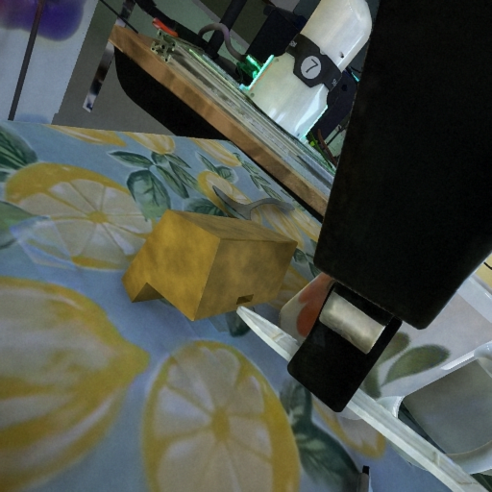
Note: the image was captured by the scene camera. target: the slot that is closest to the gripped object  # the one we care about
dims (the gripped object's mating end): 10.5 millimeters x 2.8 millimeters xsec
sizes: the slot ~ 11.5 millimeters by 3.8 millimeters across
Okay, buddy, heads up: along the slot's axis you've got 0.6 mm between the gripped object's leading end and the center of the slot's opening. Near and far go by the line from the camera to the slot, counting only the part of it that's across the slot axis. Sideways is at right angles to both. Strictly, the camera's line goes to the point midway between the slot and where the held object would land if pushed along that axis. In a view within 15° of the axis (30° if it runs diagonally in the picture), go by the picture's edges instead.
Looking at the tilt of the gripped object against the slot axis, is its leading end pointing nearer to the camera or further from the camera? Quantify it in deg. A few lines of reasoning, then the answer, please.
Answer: If it were straight, the gripped object would be seen about 62° from end-on
It's seen about 67° from end-on
Its rear end leans 67 - 62 = 5° further from the camera, so its leading end points nearer to the camera
Answer: nearer, 5°
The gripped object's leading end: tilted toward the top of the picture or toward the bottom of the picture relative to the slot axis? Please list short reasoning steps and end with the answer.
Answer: Leading end at [238, 308]
50 mm back along its center line: [342, 389]
If it were straight, that would be at [343, 384]
The difference has a component of 5.2 px toward the bottom of the picture
At about 2.97 px/mm, that's 5.2 / 2.97 = 1.8 mm
Its rear end leans asin(1.8 / 50) = 2° that way, so its leading end points toward the top of the picture
Answer: up
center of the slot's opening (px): [245, 299]
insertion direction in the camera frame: [-0.73, -0.40, 0.55]
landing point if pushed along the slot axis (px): [237, 307]
